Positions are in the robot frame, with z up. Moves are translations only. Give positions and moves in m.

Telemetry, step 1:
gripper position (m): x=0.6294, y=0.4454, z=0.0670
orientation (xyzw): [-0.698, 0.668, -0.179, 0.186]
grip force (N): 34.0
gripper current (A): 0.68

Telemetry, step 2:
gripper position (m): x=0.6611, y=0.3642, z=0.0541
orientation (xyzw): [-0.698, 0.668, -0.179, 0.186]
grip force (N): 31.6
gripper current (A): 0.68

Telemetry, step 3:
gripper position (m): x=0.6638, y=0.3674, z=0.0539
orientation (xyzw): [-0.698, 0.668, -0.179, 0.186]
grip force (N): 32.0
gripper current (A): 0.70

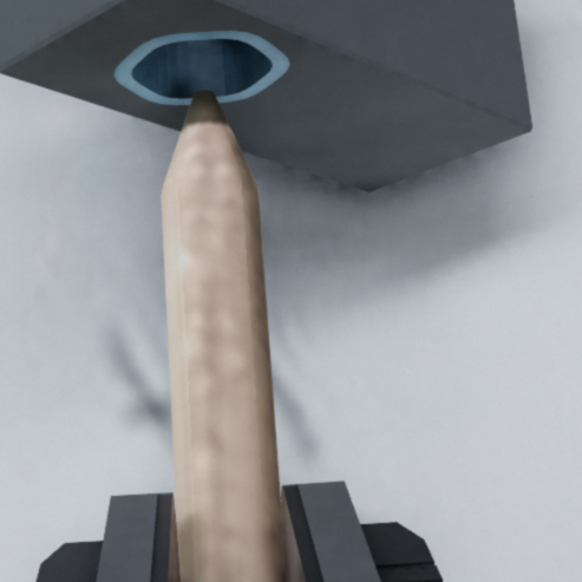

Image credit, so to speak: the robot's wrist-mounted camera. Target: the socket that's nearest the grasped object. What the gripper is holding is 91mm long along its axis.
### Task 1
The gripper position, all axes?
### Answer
x=0.6638, y=0.3674, z=0.0539
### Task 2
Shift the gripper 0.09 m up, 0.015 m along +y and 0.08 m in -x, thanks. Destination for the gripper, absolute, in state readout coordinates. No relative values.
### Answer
x=0.5838, y=0.3824, z=0.1439
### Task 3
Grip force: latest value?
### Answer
32.0 N
